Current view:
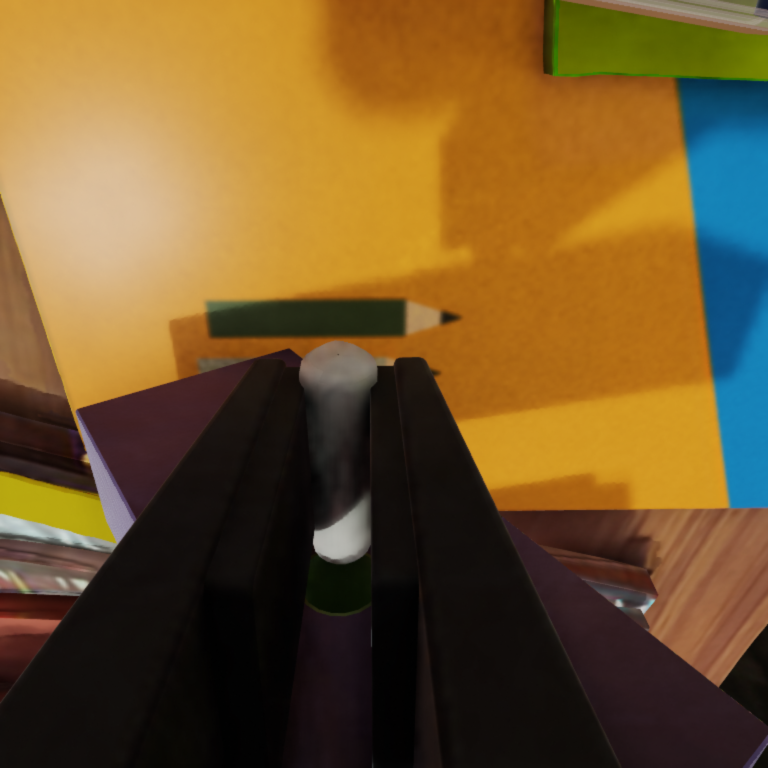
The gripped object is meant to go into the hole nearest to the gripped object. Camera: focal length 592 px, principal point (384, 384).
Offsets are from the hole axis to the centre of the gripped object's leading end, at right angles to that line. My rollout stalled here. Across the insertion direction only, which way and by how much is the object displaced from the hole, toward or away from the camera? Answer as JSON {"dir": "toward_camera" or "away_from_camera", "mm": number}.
{"dir": "away_from_camera", "mm": 3.4}
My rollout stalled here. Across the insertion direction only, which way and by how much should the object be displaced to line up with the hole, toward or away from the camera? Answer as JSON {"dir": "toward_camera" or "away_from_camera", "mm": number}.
{"dir": "toward_camera", "mm": 3.4}
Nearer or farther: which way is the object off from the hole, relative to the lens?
Farther
